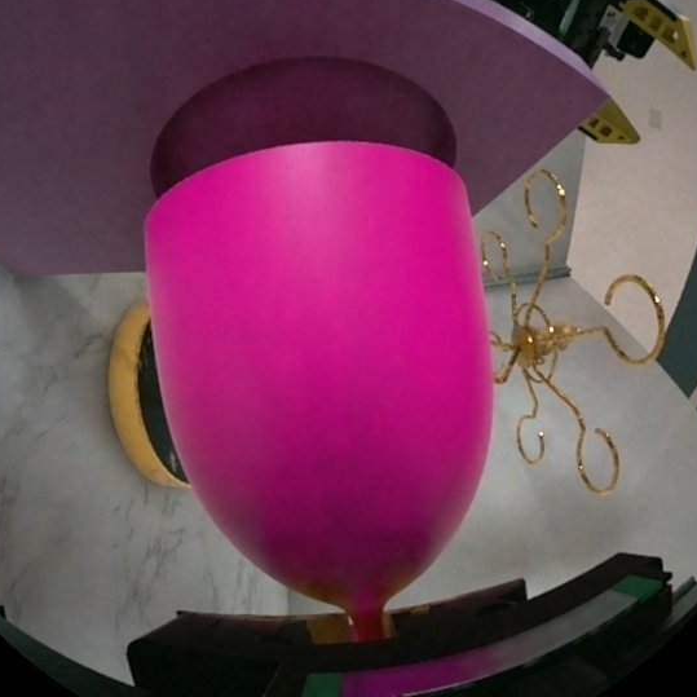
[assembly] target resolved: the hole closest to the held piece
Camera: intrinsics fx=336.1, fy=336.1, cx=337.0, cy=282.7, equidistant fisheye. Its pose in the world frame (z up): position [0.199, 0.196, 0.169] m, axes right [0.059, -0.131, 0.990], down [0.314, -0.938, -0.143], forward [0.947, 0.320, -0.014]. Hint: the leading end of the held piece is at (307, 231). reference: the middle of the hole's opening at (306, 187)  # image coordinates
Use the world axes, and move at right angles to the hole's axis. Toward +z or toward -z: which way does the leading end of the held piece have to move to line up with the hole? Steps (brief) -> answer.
Move to the right ≈ 1.0 mm, along [0.08, 0.00, 1.00]
Move away from the viewer ≈ -0.5 mm, along [1.00, 0.00, -0.08]
z: 1.0 × 1.0 + -0.5 × -0.08 = 1.0 mm
So: +z

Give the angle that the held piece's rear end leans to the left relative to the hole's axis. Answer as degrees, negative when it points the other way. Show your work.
Leading end at (307, 231)
50 mm back along its center line: (334, 422)
If it were straight, that would be at (331, 428)
The difference has a component of 3.8 px to the right
At about 4.16 px/mm, that's 3.8 / 4.16 = 0.9 mm
Its rear end leans asin(0.9 / 50) = 1° that way, so its leading end points to the left
So: -1

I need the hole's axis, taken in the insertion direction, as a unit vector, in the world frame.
[0.00, 1.00, 0.00]

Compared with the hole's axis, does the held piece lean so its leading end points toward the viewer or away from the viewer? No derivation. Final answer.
toward

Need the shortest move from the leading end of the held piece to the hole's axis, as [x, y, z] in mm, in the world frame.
[-0.4, 0.0, 1.0]

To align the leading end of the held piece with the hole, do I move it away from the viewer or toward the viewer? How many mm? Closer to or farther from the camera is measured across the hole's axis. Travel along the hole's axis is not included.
0.5 mm toward

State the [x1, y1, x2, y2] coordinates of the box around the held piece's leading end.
[144, 139, 465, 270]

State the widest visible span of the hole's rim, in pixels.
307

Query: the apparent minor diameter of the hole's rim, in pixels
193

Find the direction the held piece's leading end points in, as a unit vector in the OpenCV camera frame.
[-0.14, -0.98, 0.17]

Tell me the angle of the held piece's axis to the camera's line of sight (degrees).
71

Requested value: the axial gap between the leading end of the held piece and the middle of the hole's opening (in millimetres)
13.9

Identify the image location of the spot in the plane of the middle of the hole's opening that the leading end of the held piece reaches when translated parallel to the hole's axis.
(303, 188)
